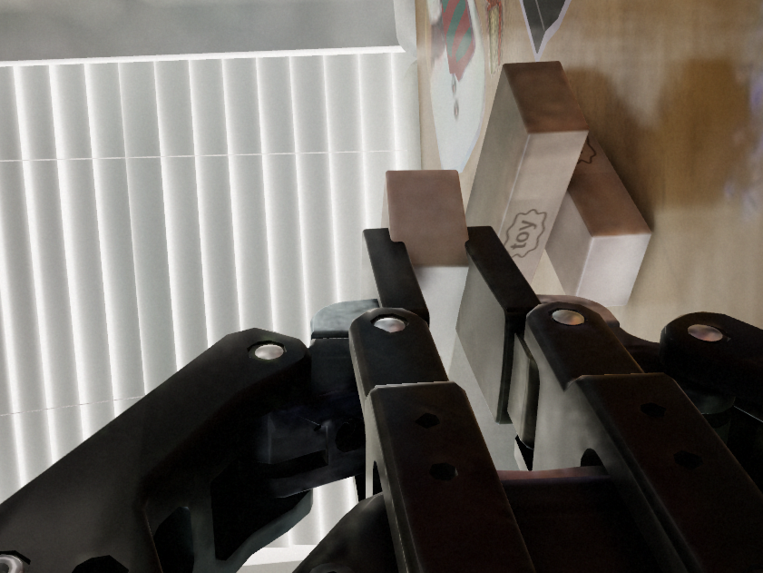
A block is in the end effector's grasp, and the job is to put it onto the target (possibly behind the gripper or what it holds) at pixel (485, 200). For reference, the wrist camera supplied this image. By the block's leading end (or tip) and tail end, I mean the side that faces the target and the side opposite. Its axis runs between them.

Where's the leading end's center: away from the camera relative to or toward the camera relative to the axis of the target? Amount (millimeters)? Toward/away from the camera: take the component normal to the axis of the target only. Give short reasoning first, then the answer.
Leading end at (444, 323), target at (485, 200)
Gap along the axis ≈ 21.7 mm
Pushed straight on, it lands at (538, 317)
Its miss has a component of 43.7 px toward the camera
Scale that way ≈ 1.24 px/mm
Offset = 43.7 / 1.24 = 35.2 mm
=> 35.2 mm toward
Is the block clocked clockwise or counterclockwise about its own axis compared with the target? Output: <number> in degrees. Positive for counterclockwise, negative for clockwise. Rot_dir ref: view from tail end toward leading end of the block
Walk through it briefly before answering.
Across its leading end, its midline runs from (438, 279) to (450, 371)
Matched to the target, that would run from (438, 278) to (450, 371)
So it's rolled about 1° counterclockwise
=> 1
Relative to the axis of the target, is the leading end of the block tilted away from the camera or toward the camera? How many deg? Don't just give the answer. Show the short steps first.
If it were straight, the block would be seen about 77° from end-on
It's seen about 81° from end-on
Its tail end leans 81 - 77 = 4° away from the camera, so its leading end points toward the camera
=> 4° toward
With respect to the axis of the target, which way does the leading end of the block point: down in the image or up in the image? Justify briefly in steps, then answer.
Leading end at (444, 323)
10 mm back along its center line: (399, 324)
If it were straight, that would be at (400, 326)
The difference has a component of 2.3 px up in the image
At about 4.51 px/mm, that's 2.3 / 4.51 = 0.5 mm
Its tail end leans asin(0.5 / 10) = 3° that way, so its leading end points down in the image
=> Down
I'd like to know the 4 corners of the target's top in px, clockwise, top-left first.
(502, 60), (528, 133), (471, 317), (454, 249)
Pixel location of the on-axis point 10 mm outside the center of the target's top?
(449, 202)
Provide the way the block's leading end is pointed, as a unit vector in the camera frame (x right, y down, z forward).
[1.00, -0.01, 0.01]
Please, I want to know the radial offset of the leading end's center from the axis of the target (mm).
45.8
